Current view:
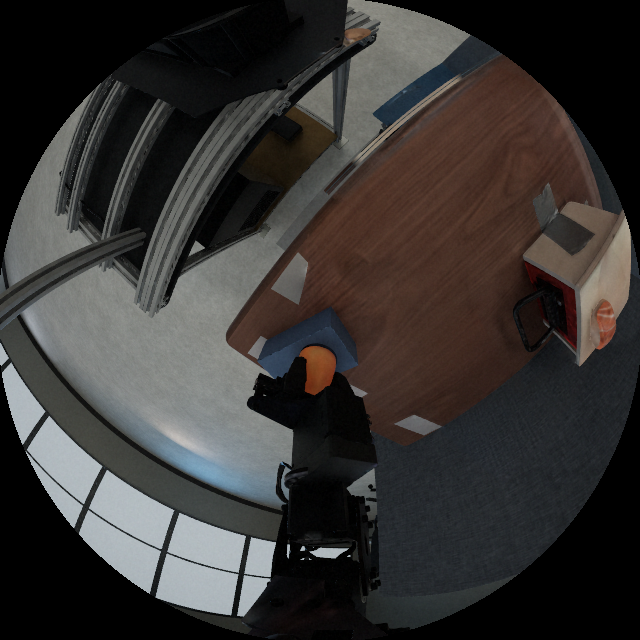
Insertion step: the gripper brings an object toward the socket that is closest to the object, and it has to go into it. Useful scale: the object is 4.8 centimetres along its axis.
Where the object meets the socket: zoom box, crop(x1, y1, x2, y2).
crop(260, 300, 360, 400)
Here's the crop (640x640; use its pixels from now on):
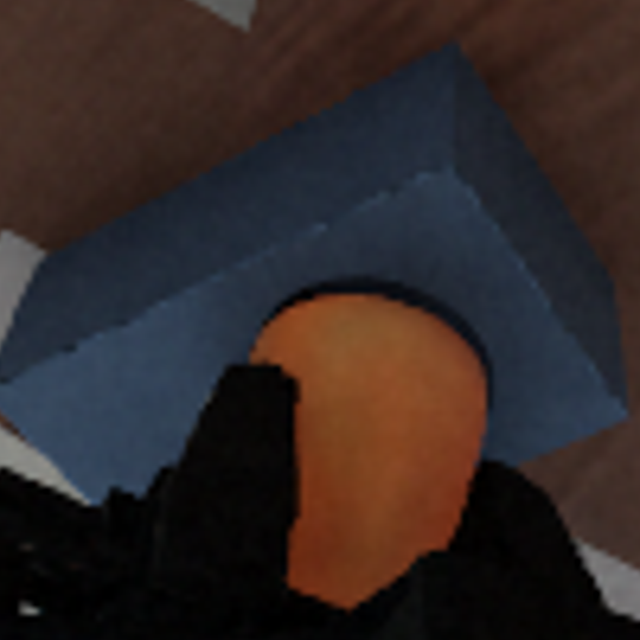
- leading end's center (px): [366, 376]
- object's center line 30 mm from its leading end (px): [346, 539]
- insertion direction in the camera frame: [0.06, -0.50, 0.86]
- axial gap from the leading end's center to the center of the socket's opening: 5 mm
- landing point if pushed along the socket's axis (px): [369, 356]
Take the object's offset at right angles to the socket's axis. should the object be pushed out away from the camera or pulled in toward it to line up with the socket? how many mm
pushed out away from the camera, 4 mm
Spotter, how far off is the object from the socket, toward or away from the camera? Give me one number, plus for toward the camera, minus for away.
+4 mm
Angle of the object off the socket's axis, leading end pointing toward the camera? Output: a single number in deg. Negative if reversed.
8
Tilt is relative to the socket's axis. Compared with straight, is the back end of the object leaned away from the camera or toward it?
Away from the camera
